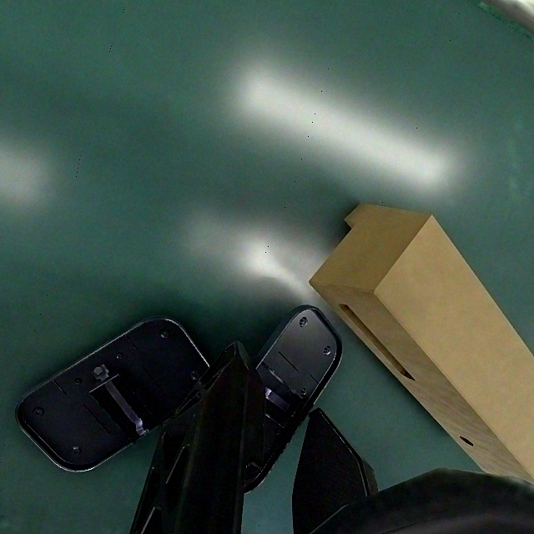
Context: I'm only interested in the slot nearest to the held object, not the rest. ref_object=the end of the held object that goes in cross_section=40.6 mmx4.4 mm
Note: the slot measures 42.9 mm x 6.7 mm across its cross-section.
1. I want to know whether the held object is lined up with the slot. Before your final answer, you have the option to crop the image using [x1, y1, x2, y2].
[240, 200, 490, 450]
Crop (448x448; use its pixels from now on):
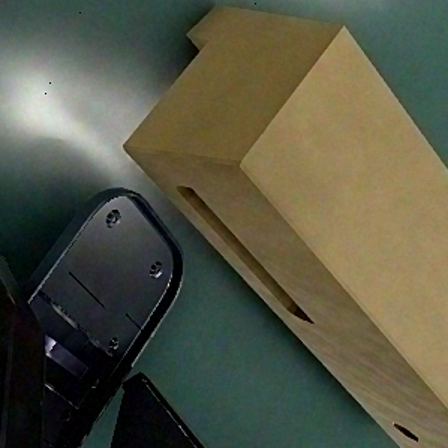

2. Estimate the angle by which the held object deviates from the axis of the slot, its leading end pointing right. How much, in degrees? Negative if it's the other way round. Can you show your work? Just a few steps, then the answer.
Leading end at (156,219)
30 mm back along its center line: (76,336)
If it were straight, that would be at (69,331)
The difference has a component of 8.5 px right
At about 4.98 px/mm, that's 8.5 / 4.98 = 1.7 mm
Its rear end leans asin(1.7 / 30) = 3° that way, so its leading end points left
Answer: -3

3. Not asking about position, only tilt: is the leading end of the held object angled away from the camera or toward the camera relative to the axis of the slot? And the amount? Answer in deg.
0°

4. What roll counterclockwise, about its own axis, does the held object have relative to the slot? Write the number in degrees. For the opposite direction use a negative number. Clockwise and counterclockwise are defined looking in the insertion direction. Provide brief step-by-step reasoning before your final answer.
Across its leading end, its midline runs from (149,216) to (164,222)
Matched to the slot, that would run from (151,218) to (162,220)
So it's rolled about 20° clockwise
Answer: -20

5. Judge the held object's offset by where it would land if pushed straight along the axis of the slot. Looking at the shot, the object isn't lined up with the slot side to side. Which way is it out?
Left

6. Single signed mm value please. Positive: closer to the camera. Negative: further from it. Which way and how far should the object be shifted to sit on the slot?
8.7

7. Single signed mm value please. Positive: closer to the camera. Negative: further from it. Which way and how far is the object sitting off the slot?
-8.7

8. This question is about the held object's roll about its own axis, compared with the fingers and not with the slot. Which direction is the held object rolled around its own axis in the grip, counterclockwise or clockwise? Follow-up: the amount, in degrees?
21° clockwise
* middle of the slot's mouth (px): (245,256)
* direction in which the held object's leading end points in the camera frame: [0.59, -0.76, 0.27]
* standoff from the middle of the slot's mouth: 2.8 mm
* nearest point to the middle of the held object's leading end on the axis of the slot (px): (237,267)
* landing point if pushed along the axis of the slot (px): (164,209)
